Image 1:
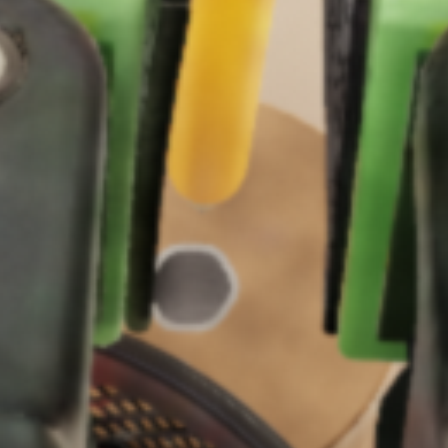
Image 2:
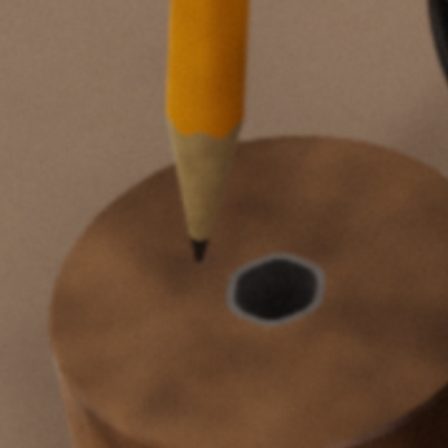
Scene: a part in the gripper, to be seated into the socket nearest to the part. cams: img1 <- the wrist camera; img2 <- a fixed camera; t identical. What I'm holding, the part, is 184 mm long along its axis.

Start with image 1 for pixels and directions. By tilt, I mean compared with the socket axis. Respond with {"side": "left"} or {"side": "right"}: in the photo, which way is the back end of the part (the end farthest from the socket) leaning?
{"side": "right"}

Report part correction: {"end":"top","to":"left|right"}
{"end":"top","to":"left"}

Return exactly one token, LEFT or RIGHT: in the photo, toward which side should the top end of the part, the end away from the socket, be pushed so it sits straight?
LEFT

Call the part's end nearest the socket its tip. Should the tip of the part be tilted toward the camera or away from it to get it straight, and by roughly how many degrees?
Toward the camera, 9°

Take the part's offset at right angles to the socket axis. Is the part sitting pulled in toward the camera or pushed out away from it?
Pushed out away from the camera, 6.9 mm.

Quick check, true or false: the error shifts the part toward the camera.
False

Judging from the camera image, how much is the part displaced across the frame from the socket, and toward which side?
1.7 mm toward the right

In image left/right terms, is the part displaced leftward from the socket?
No
